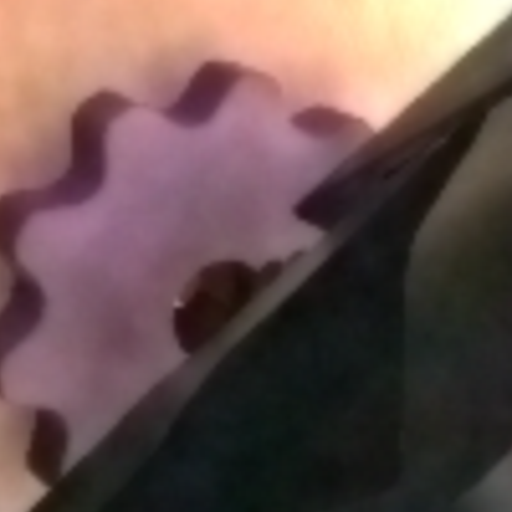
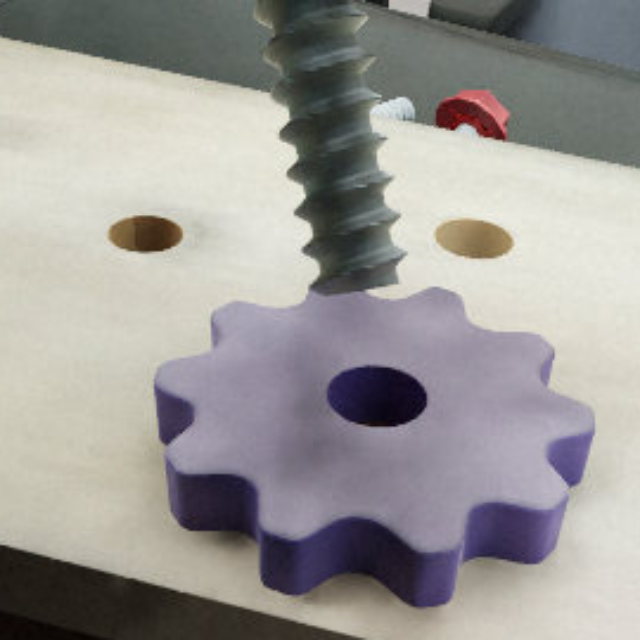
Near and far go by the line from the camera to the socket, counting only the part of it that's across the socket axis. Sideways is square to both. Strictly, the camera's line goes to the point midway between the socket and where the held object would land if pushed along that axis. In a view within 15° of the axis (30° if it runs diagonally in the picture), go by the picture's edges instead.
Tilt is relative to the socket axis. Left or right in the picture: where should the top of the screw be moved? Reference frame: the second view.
Right

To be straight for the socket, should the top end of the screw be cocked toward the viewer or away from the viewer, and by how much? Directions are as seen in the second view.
Toward the viewer, 29.7°

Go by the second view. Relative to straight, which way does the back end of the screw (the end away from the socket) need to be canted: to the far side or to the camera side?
Camera side

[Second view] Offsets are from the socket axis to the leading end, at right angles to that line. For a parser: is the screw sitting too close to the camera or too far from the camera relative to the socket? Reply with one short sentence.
It is too far from the camera.

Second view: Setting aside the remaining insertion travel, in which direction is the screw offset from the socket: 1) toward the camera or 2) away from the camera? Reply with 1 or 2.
2

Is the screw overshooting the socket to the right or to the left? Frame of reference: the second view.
left
